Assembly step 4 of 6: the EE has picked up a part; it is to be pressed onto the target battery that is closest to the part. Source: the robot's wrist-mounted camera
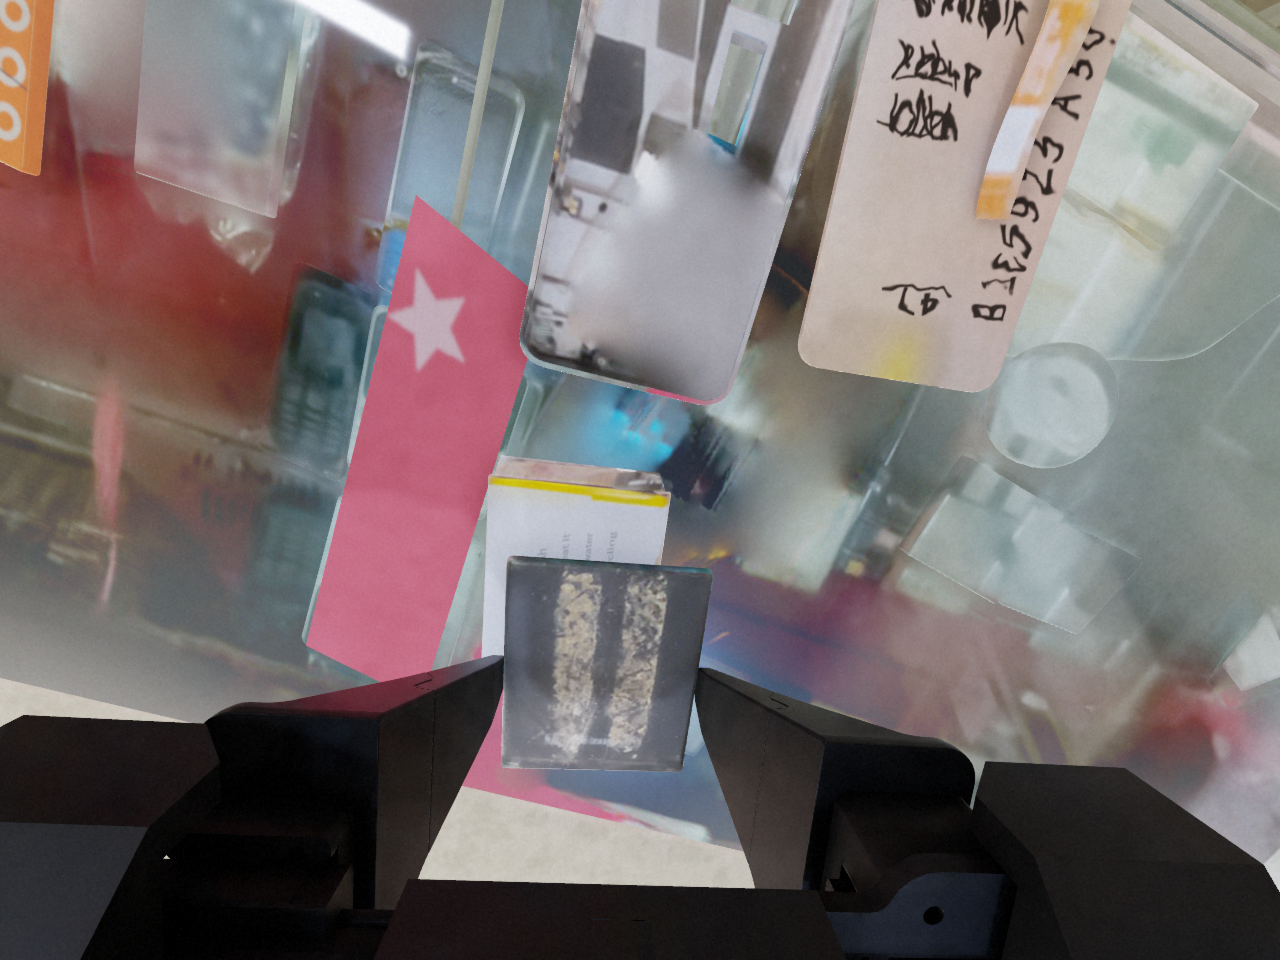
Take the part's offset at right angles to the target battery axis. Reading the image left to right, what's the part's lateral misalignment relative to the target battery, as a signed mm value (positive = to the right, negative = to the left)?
+12.3 mm
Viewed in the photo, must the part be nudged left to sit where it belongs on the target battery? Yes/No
Yes
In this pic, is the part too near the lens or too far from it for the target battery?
Too far
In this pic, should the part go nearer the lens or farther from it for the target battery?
Nearer
